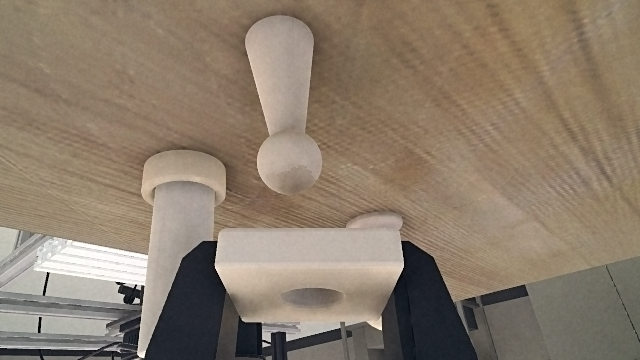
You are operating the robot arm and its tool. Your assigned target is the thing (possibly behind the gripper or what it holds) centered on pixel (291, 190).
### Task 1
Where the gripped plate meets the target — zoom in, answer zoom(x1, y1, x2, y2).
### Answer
zoom(160, 80, 440, 360)
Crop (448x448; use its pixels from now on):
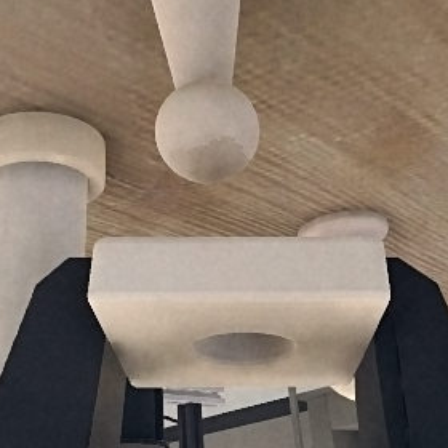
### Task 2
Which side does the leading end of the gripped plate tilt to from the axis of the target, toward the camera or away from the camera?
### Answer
Away
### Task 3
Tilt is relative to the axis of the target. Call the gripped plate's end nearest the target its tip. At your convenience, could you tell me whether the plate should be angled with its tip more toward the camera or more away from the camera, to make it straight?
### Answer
Toward
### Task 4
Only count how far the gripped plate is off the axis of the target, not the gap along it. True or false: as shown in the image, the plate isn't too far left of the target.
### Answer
True
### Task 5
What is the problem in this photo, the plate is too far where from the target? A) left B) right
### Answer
B
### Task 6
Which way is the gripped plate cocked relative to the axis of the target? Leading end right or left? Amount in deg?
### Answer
Right, 5°
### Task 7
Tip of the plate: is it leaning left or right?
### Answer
Right.
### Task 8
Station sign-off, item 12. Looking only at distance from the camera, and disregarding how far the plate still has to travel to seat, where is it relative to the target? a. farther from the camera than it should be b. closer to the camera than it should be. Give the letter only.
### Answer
a
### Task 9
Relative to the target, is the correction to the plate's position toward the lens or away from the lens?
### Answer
Toward the lens
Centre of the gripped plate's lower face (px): x=240, y=293
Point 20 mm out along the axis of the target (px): x=219, y=279
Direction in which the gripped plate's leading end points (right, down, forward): [-0.02, -0.83, 0.55]
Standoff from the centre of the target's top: 22 mm
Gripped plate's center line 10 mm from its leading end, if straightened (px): x=246, y=350
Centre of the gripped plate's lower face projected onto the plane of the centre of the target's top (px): x=230, y=184
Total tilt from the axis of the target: 7°
